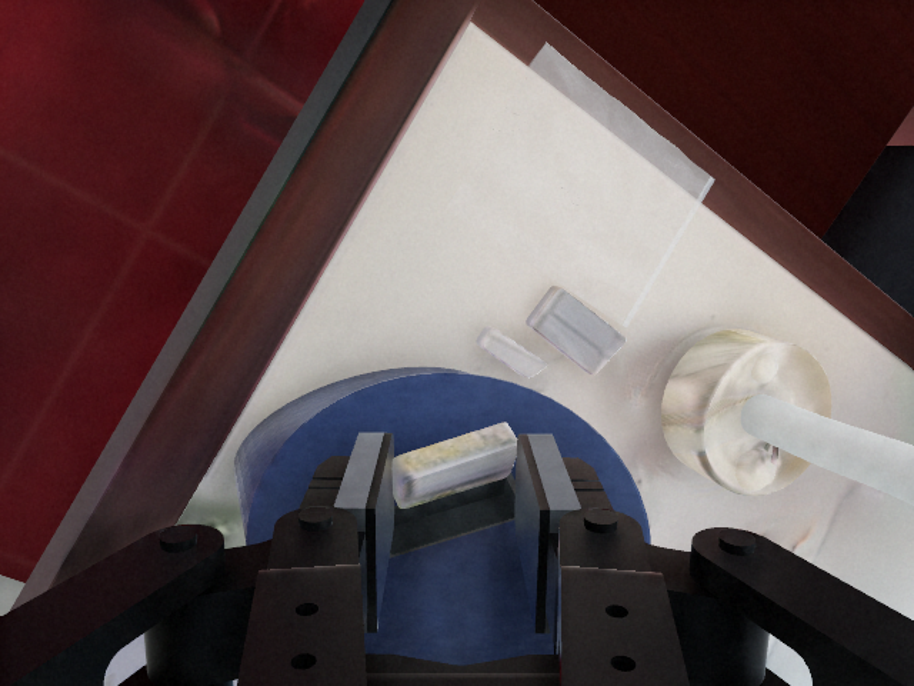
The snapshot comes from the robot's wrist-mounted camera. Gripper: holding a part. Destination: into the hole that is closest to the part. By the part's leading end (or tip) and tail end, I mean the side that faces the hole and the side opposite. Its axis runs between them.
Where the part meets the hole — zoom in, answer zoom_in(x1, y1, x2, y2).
zoom_in(320, 400, 580, 660)
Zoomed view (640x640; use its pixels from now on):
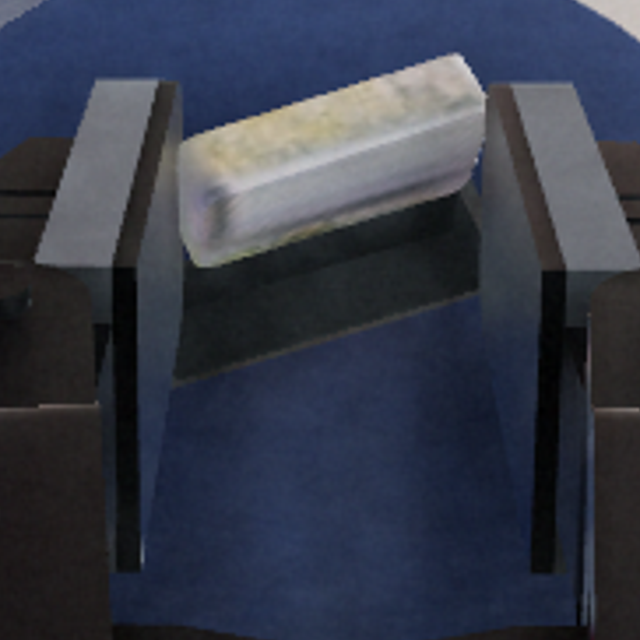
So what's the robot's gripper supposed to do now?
Roll the part 3.1° clockwise, as seen from its tail end. Then slide it straight in.
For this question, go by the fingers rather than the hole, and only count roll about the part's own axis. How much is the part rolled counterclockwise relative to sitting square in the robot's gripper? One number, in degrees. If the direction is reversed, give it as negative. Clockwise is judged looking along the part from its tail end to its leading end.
+23.5
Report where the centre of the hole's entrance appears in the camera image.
(321, 281)
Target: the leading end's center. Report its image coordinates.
(326, 207)
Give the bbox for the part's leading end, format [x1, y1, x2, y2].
[176, 137, 472, 281]
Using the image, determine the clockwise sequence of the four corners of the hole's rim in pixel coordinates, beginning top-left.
(136, 280), (457, 188), (505, 281), (172, 382)
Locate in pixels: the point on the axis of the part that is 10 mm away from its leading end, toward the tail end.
(330, 133)
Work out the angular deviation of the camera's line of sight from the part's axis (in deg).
36.3°
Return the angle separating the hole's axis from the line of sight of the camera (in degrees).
34.0°
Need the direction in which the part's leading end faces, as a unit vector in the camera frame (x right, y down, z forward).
[-0.04, 0.72, 0.69]
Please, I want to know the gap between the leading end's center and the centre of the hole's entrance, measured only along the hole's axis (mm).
10.9 mm
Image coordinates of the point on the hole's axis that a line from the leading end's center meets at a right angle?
(325, 208)
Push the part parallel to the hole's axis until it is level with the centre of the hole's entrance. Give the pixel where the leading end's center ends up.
(321, 280)
